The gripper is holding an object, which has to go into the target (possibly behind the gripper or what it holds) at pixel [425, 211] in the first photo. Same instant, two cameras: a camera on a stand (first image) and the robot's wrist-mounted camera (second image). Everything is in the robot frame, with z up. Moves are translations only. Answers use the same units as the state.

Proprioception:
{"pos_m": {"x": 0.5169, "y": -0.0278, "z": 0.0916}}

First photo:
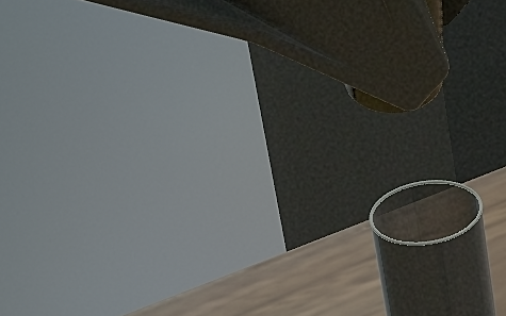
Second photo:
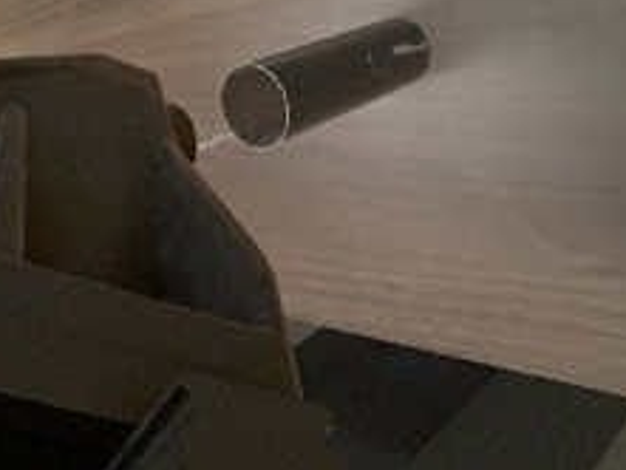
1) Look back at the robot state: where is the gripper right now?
{"x": 0.5169, "y": -0.0278, "z": 0.0916}
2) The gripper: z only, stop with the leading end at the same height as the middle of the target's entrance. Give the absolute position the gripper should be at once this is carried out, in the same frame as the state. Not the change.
{"x": 0.5169, "y": -0.0278, "z": 0.0658}
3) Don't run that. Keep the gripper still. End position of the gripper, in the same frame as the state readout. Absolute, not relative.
{"x": 0.5169, "y": -0.0278, "z": 0.0916}
